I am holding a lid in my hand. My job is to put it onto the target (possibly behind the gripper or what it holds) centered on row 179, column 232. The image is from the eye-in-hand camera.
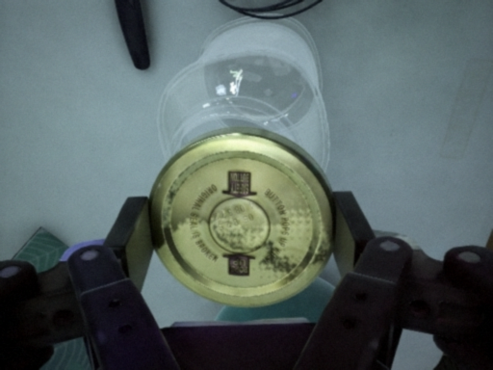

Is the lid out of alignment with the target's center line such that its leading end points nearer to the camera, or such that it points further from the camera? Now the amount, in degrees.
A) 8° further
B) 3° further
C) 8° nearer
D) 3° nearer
A
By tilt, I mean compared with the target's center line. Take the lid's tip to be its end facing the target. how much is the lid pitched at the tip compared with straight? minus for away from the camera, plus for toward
-8°
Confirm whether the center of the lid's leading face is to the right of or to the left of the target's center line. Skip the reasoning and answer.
right
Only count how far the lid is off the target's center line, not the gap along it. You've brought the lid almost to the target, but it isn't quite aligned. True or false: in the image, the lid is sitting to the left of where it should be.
False
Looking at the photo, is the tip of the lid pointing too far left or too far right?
It's pointing too far right.
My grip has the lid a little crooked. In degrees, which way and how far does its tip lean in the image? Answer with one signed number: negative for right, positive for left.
-2°
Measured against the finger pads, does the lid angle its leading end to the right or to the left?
right
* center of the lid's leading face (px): (243, 216)
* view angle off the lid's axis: 25°
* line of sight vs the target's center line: 29°
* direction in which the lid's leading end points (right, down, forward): [0.11, -0.34, 0.93]
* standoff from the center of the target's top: 27 mm
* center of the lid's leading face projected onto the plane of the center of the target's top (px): (250, 182)
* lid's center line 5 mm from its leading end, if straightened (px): (241, 223)
